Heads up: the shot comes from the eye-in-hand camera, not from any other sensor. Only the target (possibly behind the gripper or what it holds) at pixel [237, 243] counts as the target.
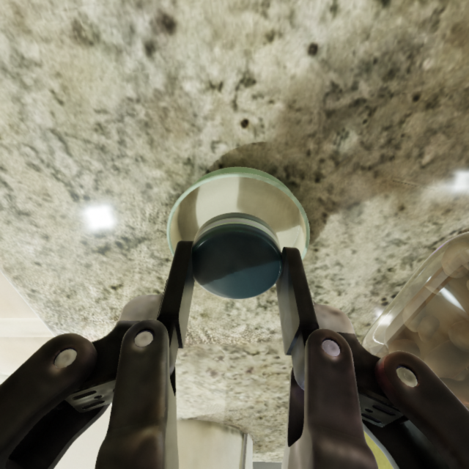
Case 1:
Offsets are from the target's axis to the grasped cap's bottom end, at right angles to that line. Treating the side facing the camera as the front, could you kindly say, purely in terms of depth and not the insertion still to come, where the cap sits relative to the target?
In front of it

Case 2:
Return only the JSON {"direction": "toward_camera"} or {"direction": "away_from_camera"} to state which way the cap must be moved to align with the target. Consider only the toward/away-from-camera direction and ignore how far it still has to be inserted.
{"direction": "away_from_camera"}
